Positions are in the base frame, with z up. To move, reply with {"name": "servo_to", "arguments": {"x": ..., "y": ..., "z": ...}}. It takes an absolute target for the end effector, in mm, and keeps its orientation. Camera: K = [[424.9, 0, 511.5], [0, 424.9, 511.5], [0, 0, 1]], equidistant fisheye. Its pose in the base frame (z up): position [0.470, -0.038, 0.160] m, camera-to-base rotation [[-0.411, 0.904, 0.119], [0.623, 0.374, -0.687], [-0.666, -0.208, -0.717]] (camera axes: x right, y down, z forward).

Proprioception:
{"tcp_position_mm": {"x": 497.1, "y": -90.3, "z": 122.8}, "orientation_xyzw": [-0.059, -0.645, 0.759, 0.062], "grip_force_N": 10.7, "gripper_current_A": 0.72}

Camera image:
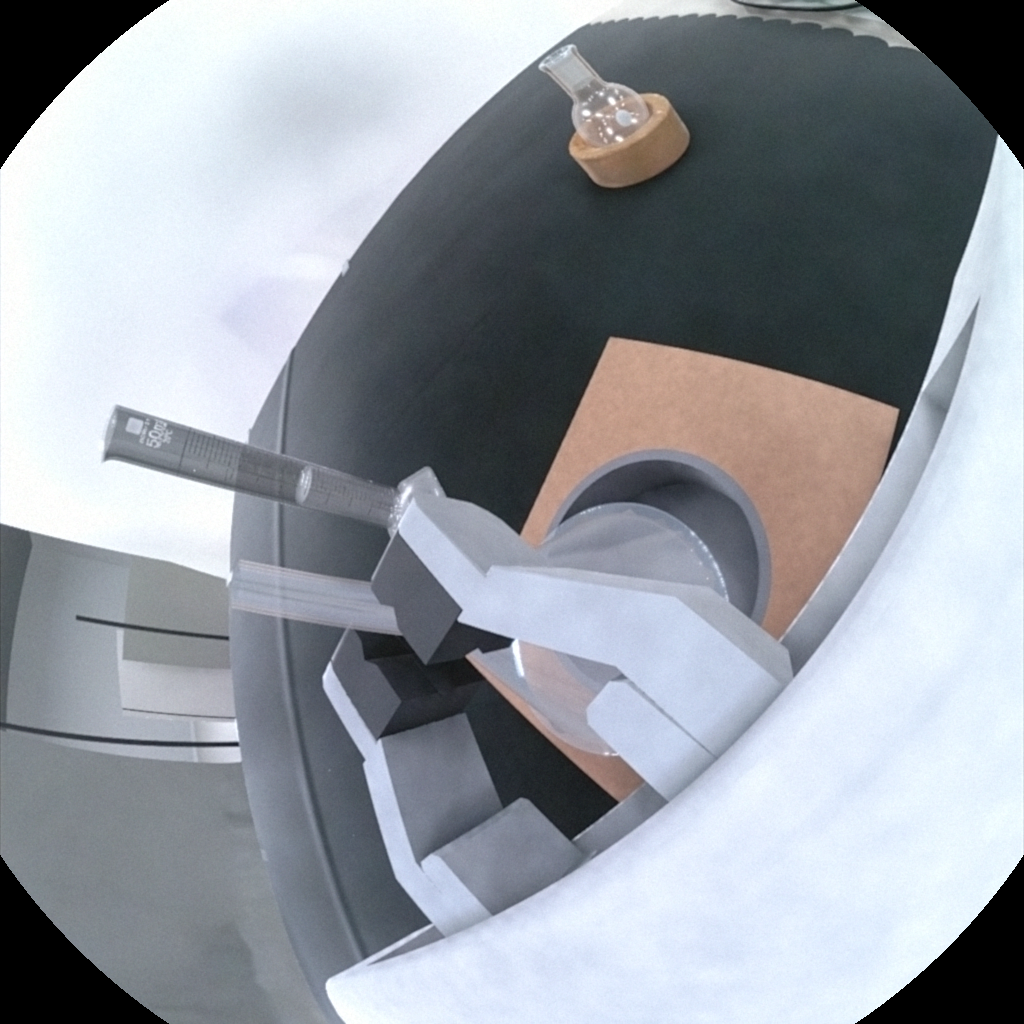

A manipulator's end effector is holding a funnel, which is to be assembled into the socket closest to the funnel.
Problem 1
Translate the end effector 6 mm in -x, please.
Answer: {"name": "servo_to", "arguments": {"x": 491.1, "y": -90.3, "z": 122.8}}
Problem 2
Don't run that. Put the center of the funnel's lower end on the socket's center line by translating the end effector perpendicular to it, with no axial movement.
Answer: {"name": "servo_to", "arguments": {"x": 483.8, "y": -97.6, "z": 122.8}}
